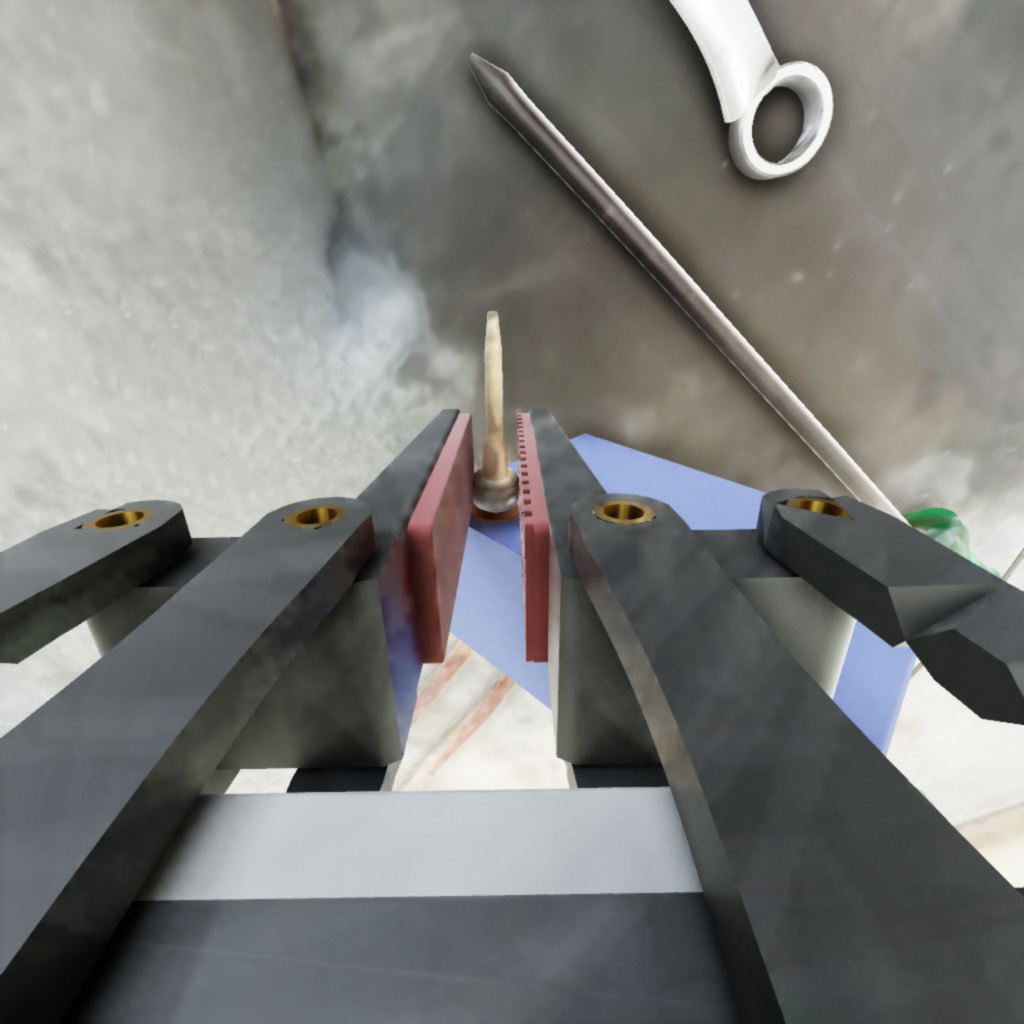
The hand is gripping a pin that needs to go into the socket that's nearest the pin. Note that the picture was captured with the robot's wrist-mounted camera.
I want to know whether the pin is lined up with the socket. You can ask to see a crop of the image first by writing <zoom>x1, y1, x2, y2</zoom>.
<zoom>330, 250, 620, 540</zoom>
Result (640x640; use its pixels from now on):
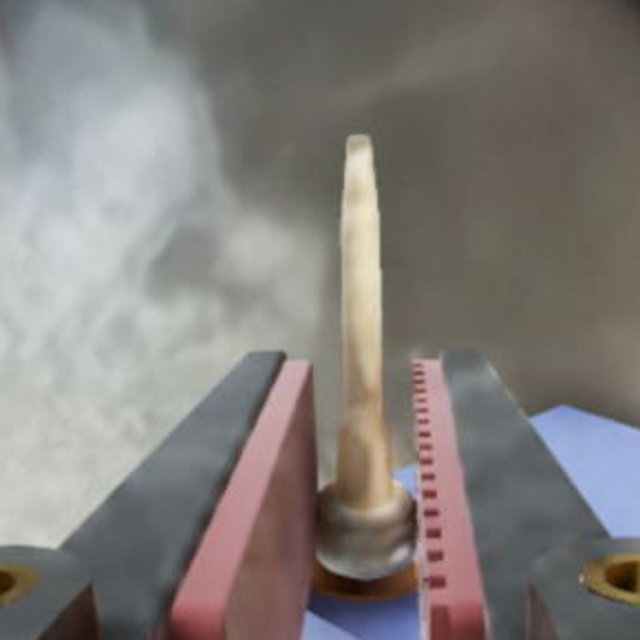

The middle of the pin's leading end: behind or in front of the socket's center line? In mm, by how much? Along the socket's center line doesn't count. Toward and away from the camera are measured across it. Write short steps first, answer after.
Leading end at (366, 561), socket at (362, 569)
Gap along the axis ≈ 3.9 mm
Pushed straight in, it lands at (365, 589)
Its miss has a component of 19.7 px toward the viewer
Scale that way ≈ 4.0 px/mm
Offset = 19.7 / 4.0 = 4.9 mm
So: 4.9 mm in front

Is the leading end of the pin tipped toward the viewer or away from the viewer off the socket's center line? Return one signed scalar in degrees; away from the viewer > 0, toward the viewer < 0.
11

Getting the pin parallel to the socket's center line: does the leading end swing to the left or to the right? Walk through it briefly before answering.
Leading end at (366, 561)
30 mm back along its center line: (362, 335)
If it were straight, that would be at (370, 313)
The difference has a component of 7.9 px to the left
At about 9.62 px/mm, that's 7.9 / 9.62 = 0.8 mm
Its tail end leans asin(0.8 / 30) = 2° that way, so its leading end points to the right
So: Left

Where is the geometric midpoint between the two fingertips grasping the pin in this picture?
(364, 454)

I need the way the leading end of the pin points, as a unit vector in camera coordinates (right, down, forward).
[-0.01, 0.76, 0.65]
